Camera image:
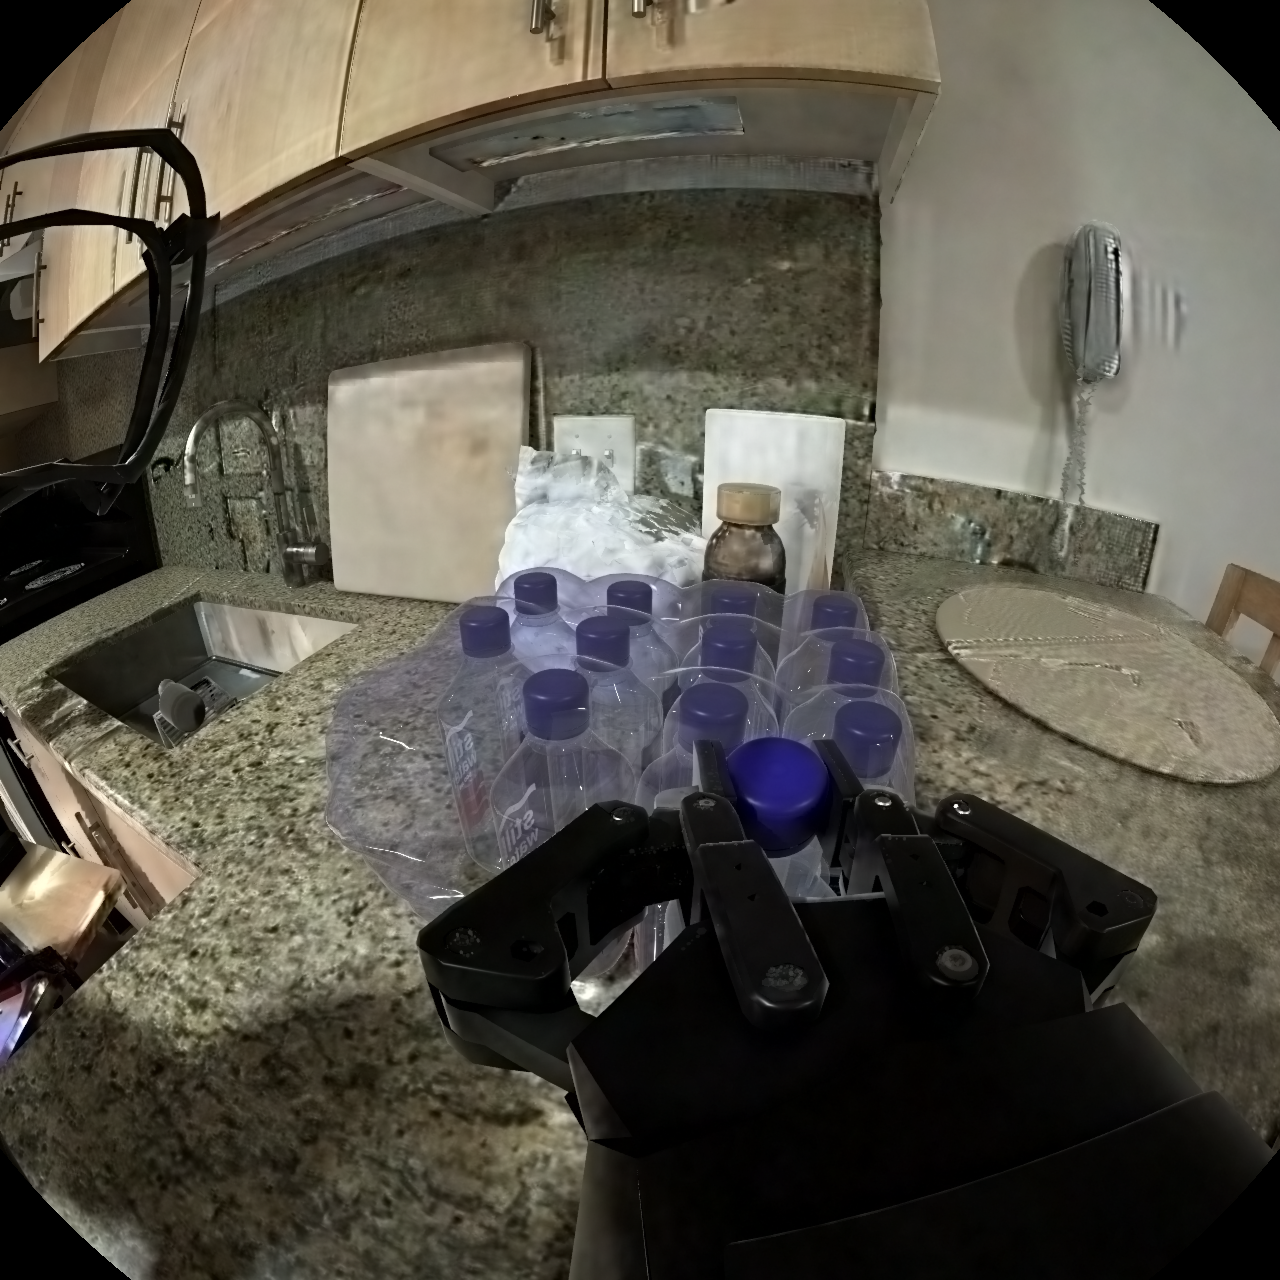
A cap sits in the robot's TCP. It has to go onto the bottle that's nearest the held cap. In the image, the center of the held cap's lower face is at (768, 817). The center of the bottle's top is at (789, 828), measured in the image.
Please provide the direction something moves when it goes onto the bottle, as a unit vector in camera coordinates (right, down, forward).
[-0.01, 0.91, 0.41]
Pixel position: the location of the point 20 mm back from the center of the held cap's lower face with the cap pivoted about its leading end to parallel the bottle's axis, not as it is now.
(778, 762)
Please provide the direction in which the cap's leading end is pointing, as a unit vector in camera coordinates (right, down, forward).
[0.05, 0.84, 0.55]
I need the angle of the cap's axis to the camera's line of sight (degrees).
39°
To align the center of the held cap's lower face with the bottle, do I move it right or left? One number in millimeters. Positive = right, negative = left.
6.6
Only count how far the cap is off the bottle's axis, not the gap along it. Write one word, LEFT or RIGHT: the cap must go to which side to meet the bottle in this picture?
RIGHT
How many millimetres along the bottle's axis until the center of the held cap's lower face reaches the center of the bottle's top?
4.6 mm
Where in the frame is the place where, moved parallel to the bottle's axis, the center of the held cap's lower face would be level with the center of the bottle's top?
(766, 829)
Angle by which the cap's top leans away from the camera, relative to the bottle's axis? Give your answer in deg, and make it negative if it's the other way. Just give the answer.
-9
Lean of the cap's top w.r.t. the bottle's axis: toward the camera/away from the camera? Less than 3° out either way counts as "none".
toward
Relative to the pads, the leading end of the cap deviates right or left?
right
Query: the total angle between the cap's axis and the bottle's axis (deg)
9°
